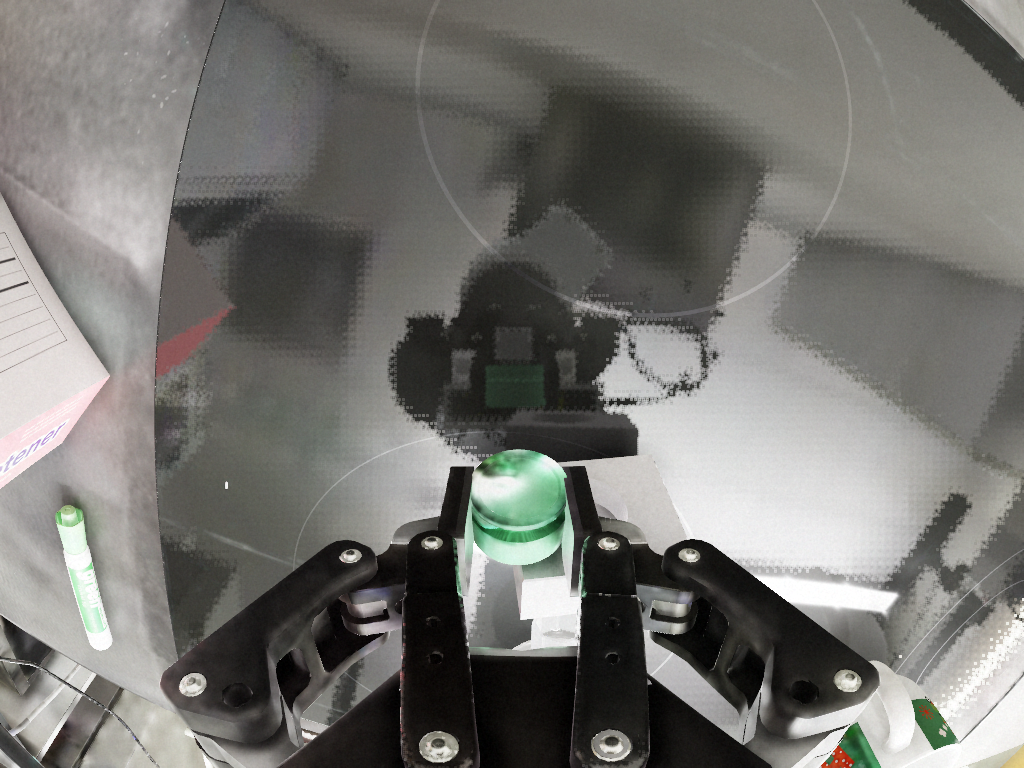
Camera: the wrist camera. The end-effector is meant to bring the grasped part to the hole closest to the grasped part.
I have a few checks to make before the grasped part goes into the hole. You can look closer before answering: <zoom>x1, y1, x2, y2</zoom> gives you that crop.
<zoom>280, 358, 690, 768</zoom>
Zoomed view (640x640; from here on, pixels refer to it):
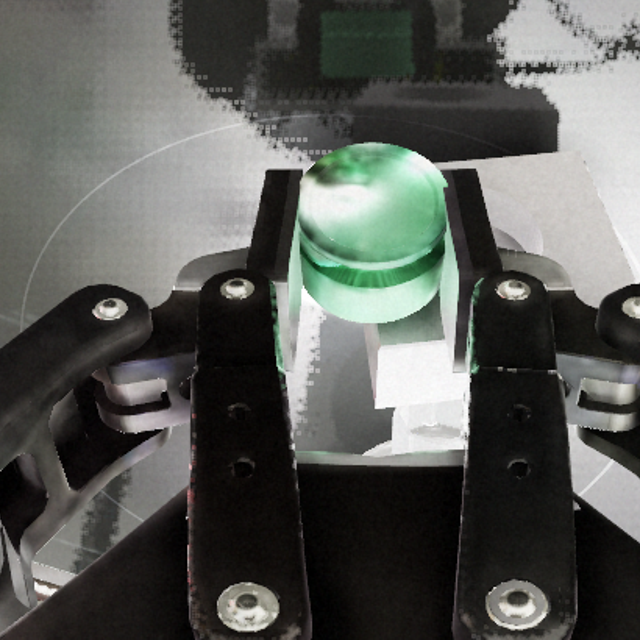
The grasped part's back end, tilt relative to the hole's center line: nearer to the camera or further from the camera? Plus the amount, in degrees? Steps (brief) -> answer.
If it were straight, the grasped part would be seen about 39° from end-on
It's seen about 36° from end-on
Its back end leans 39 - 36 = 3° nearer to the camera, so its leading end points further from the camera
Answer: Nearer, 3°
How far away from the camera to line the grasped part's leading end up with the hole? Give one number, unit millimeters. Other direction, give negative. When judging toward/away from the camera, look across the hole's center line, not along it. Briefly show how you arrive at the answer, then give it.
Leading end at (371, 260), hole at (471, 238)
Gap along the axis ≈ 4.5 mm
Pushed straight in, it lands at (371, 273)
Its miss has a component of 45.1 px nearer to the camera
Scale that way ≈ 3.61 px/mm
Offset = 45.1 / 3.61 = 12.5 mm
Answer: 12.5
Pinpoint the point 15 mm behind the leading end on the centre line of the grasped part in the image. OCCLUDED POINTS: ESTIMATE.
(371, 215)
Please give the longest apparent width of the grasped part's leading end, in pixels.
149 px
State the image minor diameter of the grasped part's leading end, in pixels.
120 px
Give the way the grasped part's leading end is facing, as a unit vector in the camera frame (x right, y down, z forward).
[0.01, 0.77, 0.63]
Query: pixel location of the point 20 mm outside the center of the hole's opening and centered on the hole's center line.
(481, 173)
